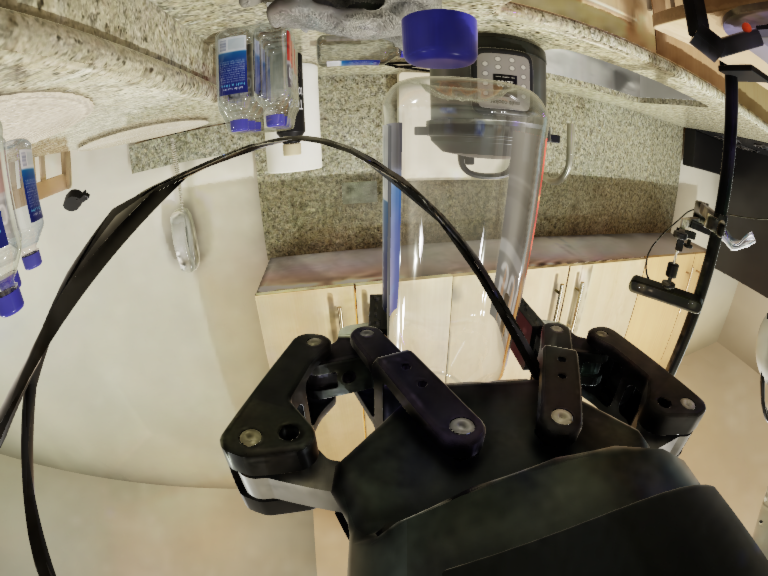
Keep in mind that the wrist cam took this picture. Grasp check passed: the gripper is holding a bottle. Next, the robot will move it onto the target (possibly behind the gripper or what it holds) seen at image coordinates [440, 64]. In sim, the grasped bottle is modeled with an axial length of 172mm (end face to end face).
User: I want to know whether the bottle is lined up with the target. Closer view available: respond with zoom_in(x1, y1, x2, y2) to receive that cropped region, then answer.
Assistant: zoom_in(270, 0, 630, 360)
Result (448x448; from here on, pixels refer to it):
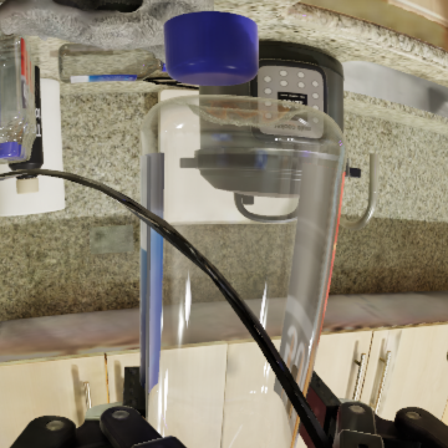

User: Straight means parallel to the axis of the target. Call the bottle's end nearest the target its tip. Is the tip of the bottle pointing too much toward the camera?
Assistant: Yes

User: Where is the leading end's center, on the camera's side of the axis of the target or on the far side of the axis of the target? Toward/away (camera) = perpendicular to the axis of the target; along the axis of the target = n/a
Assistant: Camera's side

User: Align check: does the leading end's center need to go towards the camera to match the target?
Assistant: No

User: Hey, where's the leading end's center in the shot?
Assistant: (241,103)

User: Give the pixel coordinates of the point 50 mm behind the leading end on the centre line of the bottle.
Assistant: (233,252)

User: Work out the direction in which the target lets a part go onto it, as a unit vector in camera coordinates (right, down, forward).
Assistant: [-0.03, -0.91, -0.42]

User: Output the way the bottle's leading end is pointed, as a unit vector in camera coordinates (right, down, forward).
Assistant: [0.00, -0.88, -0.48]

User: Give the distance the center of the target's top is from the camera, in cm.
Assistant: 15.2 cm

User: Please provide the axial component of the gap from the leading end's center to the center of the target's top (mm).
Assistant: 9 mm

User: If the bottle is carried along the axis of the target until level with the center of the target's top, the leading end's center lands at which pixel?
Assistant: (241,75)

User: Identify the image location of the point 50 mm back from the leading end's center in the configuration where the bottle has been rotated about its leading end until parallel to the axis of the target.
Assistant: (240,254)
